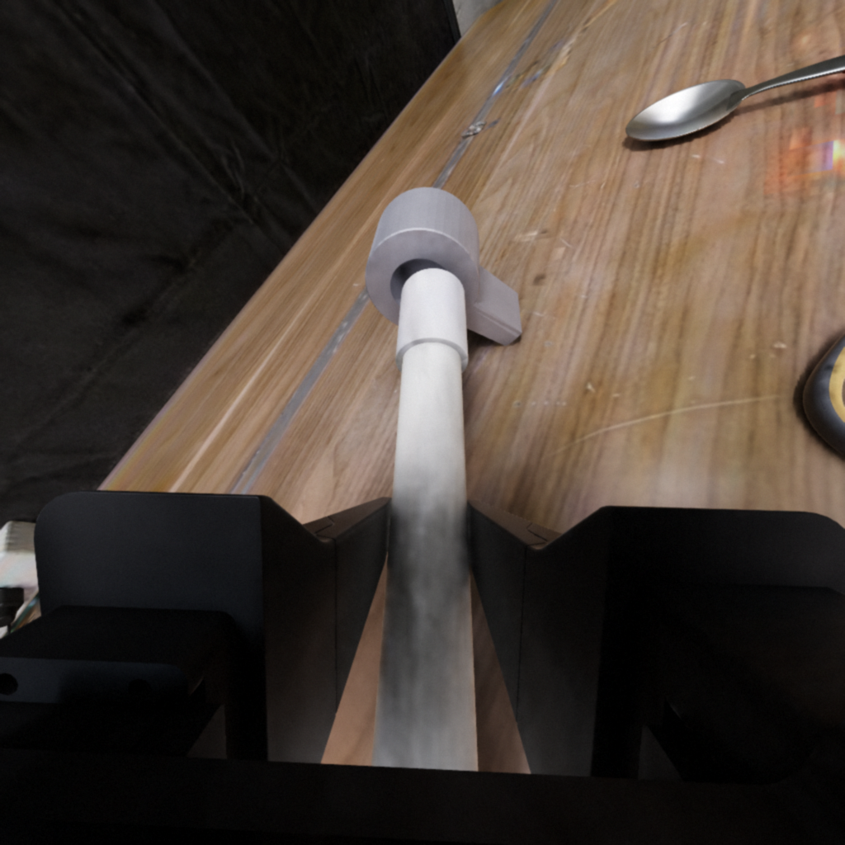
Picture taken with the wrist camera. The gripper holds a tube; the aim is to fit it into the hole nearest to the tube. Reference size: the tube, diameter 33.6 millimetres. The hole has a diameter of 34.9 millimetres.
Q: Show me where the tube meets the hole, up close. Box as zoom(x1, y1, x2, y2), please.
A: zoom(210, 220, 590, 600)
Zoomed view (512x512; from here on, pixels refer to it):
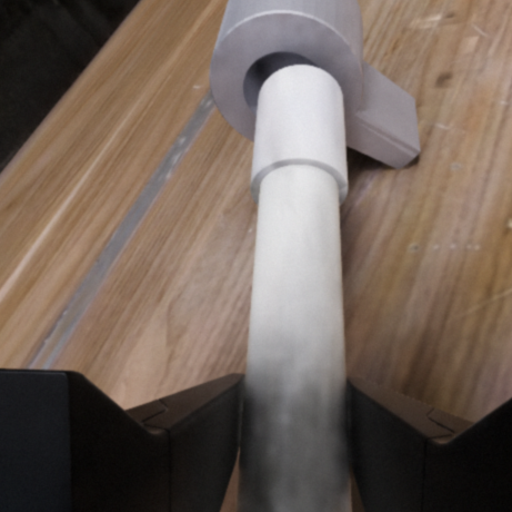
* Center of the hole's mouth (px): (285, 94)
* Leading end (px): (300, 104)
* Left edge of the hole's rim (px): (242, 88)
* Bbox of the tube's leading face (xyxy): [258, 64, 342, 137]
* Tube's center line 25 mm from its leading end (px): (299, 151)
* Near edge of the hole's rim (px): (289, 52)
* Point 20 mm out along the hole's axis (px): (281, 128)
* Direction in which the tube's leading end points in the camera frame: [0.03, -0.89, 0.45]

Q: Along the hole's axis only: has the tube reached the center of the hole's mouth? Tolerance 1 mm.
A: No
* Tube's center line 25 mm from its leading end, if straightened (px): (295, 150)
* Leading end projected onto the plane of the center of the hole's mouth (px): (301, 94)

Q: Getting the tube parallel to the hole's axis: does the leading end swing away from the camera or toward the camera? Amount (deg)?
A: 1° away

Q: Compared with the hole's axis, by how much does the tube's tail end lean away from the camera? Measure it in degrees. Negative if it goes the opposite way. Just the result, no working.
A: +1

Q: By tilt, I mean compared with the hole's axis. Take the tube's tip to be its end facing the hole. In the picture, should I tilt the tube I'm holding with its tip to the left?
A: No

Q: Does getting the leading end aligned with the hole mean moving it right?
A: No

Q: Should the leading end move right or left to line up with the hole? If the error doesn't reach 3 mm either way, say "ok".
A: Left
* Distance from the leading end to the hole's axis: 6 mm
